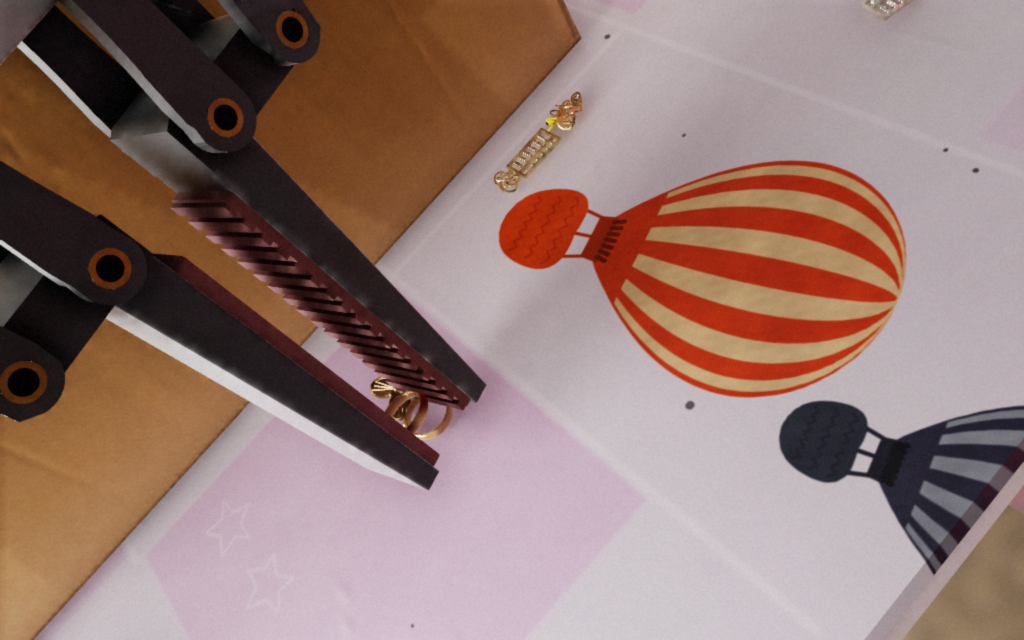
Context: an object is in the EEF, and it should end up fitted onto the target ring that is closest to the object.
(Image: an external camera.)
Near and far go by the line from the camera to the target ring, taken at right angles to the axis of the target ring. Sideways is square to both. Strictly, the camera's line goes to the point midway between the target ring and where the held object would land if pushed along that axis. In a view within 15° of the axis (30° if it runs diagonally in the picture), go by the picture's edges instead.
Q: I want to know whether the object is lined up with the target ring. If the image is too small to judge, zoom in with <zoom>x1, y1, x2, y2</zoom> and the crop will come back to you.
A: <zoom>360, 360, 530, 530</zoom>
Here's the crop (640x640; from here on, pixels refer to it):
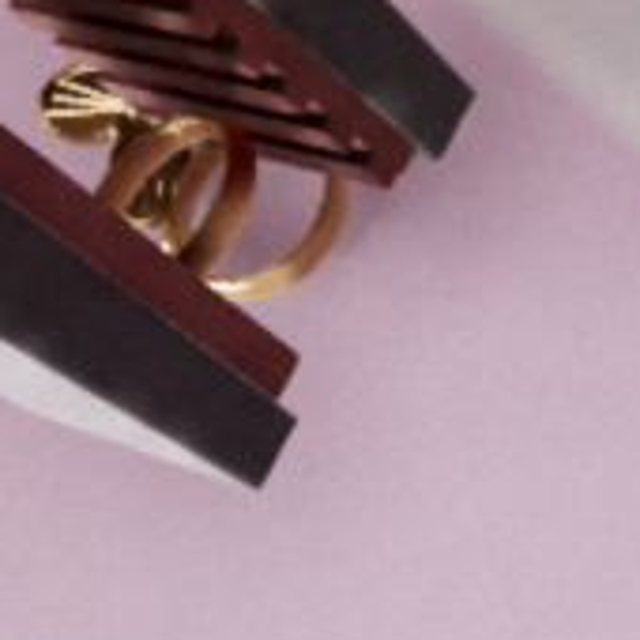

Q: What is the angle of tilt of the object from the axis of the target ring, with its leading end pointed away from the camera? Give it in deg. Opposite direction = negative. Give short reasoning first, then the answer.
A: If it were straight, the object would be seen about 40° from end-on
It's seen about 56° from end-on
Its back end leans 56 - 40 = 16° away from the camera, so its leading end points toward the camera
Answer: -16

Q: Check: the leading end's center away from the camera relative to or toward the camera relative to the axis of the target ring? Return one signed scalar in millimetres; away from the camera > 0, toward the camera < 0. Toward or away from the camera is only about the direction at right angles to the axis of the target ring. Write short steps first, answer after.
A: Leading end at [182, 212], target ring at [244, 201]
Gap along the axis ≈ 11.0 mm
Pushed straight on, it lands at [273, 283]
Its miss has a component of 74.3 px toward the camera
Scale that way ≈ 12.46 px/mm
Offset = 74.3 / 12.46 = 6.0 mm
Answer: -6.0

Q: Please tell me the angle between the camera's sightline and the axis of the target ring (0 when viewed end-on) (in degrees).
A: 40

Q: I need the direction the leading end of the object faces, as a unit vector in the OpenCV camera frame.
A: [0.59, 0.57, 0.57]

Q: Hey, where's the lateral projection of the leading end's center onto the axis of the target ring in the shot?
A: [153, 128]
